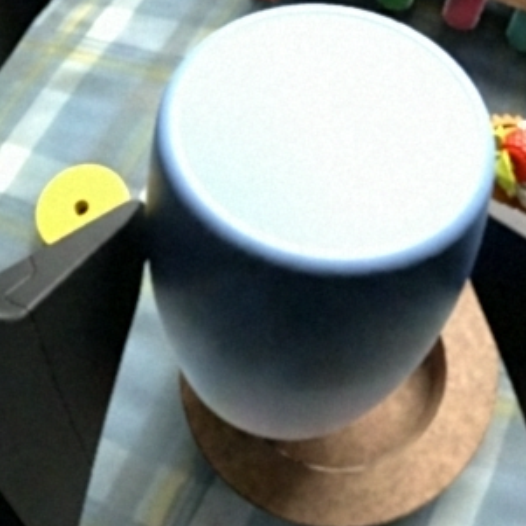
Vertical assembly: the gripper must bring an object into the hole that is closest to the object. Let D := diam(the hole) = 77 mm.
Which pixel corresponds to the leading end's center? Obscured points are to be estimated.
(291, 323)
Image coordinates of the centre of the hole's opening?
(345, 366)
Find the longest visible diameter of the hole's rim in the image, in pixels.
209 px
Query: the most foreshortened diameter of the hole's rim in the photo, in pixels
205 px
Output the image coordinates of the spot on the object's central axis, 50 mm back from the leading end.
(303, 262)
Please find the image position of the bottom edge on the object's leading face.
(293, 439)
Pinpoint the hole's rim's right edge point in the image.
(446, 360)
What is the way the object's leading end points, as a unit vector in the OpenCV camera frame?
[-0.01, 0.51, 0.86]
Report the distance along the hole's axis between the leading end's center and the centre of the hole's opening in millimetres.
Can't tell exactly from nearly end-on: probably 15 to 34 mm. A side view would settle it.
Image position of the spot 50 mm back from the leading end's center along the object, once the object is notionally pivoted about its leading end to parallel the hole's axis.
(299, 277)
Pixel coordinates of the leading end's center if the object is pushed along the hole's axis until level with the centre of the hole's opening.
(289, 334)
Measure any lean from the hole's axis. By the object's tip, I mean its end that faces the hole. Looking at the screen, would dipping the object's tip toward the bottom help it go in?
No
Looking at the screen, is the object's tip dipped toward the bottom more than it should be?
Yes
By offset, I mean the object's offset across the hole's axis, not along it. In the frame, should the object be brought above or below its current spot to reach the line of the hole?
Below
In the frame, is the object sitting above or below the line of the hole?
Above
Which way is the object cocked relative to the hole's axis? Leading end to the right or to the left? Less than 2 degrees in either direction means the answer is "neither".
neither
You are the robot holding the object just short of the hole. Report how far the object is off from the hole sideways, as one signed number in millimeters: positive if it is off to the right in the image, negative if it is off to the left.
-20.0 mm
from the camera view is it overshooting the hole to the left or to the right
to the left
